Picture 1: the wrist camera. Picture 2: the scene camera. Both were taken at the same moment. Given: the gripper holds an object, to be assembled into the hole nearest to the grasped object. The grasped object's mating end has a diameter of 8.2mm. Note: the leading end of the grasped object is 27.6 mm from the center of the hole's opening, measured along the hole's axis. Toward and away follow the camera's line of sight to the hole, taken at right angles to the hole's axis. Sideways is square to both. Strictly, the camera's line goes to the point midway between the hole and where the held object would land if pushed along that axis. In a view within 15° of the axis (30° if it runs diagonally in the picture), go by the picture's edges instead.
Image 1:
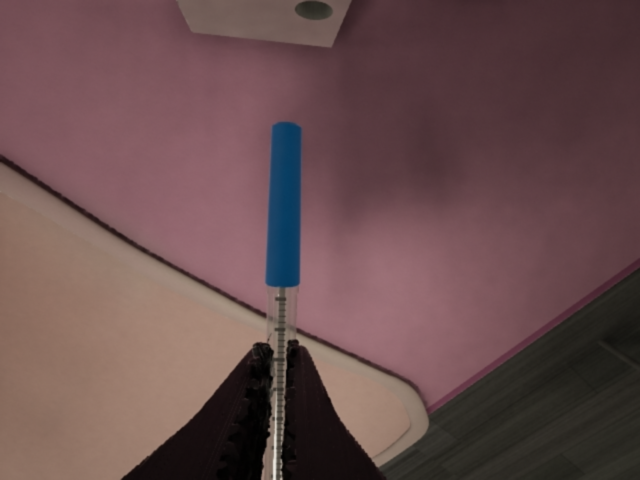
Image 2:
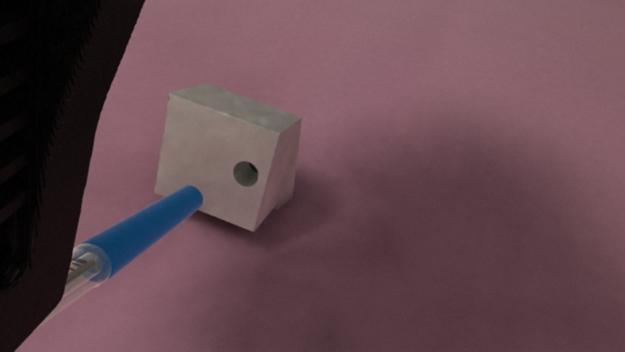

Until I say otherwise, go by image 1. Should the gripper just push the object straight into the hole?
Not yet. Swing the object's tail end 3° to the far side, pivoting on its leading end. Shift the object 5.6 mm right. Then guide it straight in.
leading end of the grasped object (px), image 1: x=286, y=124
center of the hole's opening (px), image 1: x=313, y=10
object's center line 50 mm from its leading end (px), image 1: x=281, y=317
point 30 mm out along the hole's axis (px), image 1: x=308, y=136
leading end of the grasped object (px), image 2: x=191, y=197
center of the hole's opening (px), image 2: x=245, y=174
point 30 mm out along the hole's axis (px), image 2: x=205, y=207
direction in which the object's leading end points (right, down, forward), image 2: [0.21, -0.27, 0.94]
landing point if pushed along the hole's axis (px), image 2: x=231, y=168
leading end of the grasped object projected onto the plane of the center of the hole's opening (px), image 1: x=291, y=7
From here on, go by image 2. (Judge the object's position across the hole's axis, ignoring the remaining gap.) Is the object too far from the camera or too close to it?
Too far from the camera, by 3.1 mm.
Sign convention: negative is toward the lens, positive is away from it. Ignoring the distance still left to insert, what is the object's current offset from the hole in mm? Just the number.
3.1
